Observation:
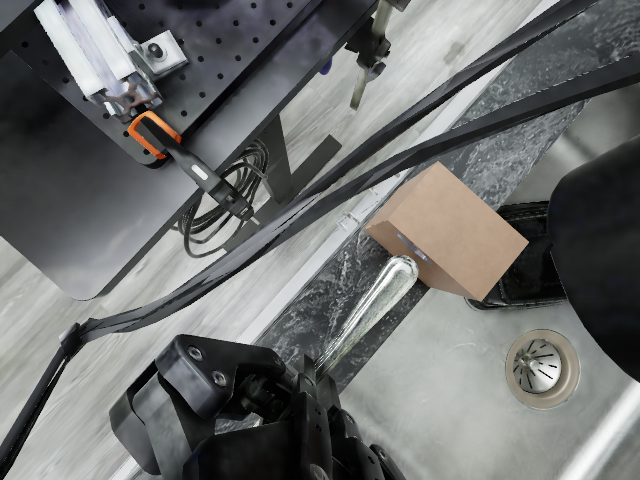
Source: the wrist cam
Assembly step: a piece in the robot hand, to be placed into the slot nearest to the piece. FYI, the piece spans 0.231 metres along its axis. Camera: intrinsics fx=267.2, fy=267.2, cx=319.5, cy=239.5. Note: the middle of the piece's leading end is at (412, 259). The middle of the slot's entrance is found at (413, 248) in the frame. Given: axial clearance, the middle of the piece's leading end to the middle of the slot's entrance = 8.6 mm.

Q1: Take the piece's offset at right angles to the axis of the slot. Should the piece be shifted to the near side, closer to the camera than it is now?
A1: No

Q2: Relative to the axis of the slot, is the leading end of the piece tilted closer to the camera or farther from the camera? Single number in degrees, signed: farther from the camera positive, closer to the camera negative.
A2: -1.5

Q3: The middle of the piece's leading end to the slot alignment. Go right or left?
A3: Left

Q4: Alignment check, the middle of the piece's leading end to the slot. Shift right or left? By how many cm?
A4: Left, 0.4 cm

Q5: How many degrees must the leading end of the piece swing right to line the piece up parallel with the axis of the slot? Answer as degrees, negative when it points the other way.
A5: -0.4
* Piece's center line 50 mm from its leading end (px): (361, 319)
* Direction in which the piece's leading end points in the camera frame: [0.66, -0.75, 0.04]
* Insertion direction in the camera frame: [0.66, -0.75, 0.07]
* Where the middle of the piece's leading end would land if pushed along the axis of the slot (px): (421, 249)
